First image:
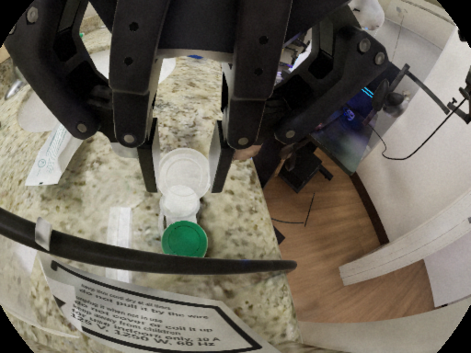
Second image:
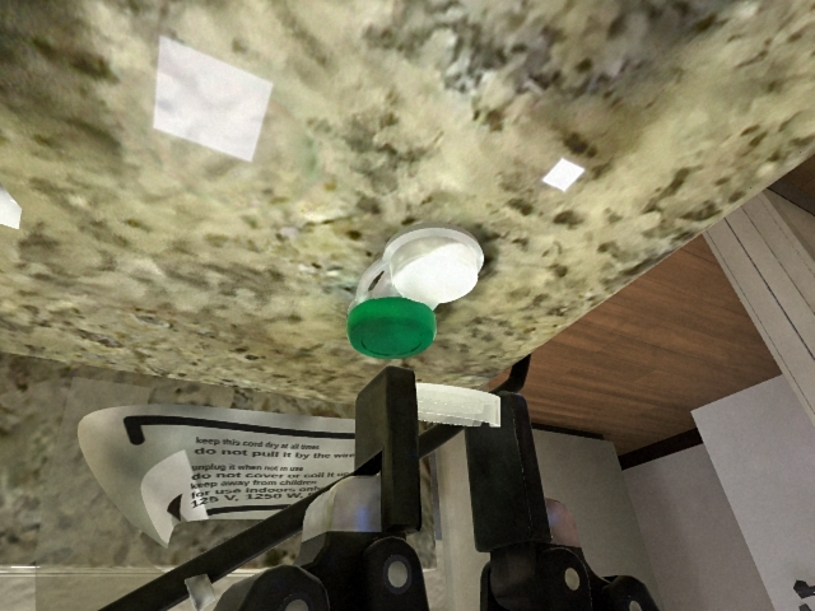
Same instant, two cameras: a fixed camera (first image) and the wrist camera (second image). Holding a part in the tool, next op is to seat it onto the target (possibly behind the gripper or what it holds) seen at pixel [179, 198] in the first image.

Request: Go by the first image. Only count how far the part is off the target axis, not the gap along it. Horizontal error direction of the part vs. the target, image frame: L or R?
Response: R
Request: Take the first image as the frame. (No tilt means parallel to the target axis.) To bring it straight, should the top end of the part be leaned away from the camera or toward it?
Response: Lean it 21 degrees away from the camera.
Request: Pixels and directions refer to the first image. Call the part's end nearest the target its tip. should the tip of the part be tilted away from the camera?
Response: no
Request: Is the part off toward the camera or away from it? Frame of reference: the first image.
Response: toward
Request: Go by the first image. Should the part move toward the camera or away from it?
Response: away
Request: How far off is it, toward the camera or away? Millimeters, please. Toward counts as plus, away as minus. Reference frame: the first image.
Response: +5 mm
